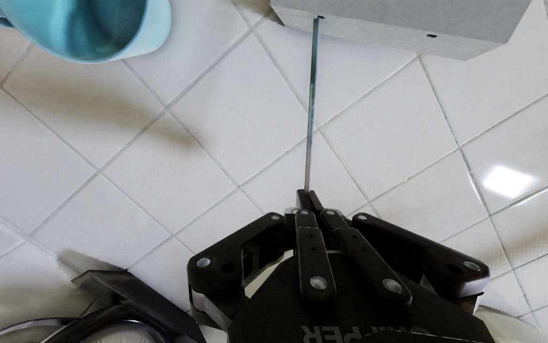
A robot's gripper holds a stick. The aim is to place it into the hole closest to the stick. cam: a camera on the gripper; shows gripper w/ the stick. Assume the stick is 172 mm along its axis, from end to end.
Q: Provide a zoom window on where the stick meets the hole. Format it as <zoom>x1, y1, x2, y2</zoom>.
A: <zoom>260, 0, 360, 100</zoom>
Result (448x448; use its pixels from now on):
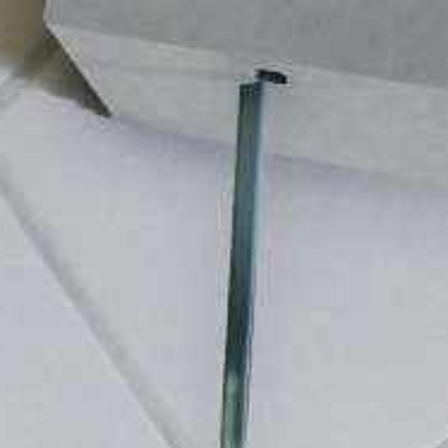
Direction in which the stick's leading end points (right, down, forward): [0.03, -0.99, -0.12]
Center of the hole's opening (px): (268, 76)

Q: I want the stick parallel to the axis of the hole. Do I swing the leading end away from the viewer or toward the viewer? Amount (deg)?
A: 13 degrees toward

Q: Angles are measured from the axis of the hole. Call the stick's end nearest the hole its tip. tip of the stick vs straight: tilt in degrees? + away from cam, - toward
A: +13°
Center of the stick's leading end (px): (253, 87)

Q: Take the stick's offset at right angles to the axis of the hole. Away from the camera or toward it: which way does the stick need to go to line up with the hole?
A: toward

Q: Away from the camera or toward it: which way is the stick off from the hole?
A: away
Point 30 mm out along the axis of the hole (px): (209, 285)
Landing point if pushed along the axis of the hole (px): (255, 78)
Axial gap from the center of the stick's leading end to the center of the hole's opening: 1.3 mm

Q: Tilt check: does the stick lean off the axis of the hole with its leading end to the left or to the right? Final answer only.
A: Left

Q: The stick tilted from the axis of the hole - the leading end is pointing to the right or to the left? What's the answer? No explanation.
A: Left
